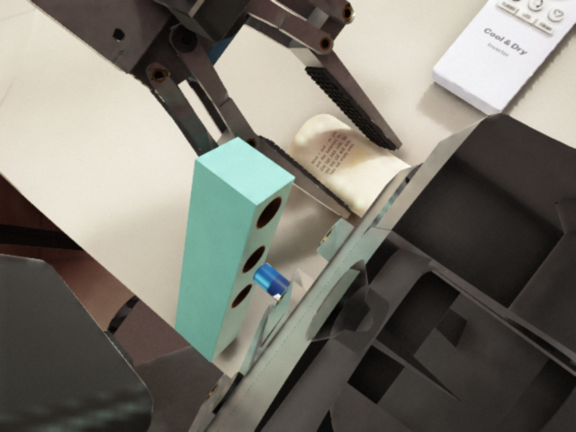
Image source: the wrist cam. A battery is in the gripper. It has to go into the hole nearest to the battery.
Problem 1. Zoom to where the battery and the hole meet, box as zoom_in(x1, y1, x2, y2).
zoom_in(200, 220, 300, 320)
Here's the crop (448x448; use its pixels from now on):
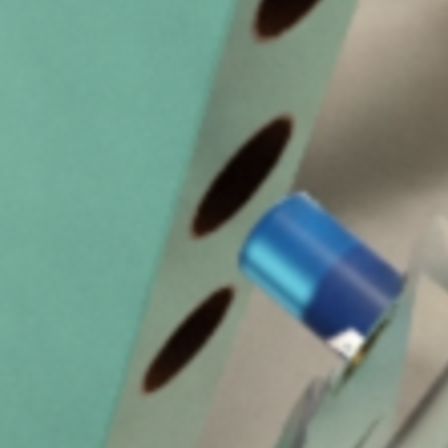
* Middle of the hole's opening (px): (242, 177)
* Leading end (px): (268, 229)
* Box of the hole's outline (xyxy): [193, 118, 291, 235]
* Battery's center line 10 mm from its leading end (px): (341, 289)
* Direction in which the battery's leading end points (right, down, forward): [-0.75, -0.56, 0.35]
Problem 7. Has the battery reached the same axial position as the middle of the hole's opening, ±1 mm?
No
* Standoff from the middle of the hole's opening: 8 mm
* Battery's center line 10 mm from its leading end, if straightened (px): (343, 289)
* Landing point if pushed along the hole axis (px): (213, 184)
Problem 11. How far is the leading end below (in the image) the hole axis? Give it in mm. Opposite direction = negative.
3
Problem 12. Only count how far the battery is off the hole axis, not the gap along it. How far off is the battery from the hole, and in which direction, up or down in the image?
3 mm down
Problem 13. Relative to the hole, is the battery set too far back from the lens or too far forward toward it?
Too far forward toward the lens, 7 mm.
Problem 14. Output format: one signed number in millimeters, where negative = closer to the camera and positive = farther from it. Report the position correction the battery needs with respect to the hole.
7
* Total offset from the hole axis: 8 mm
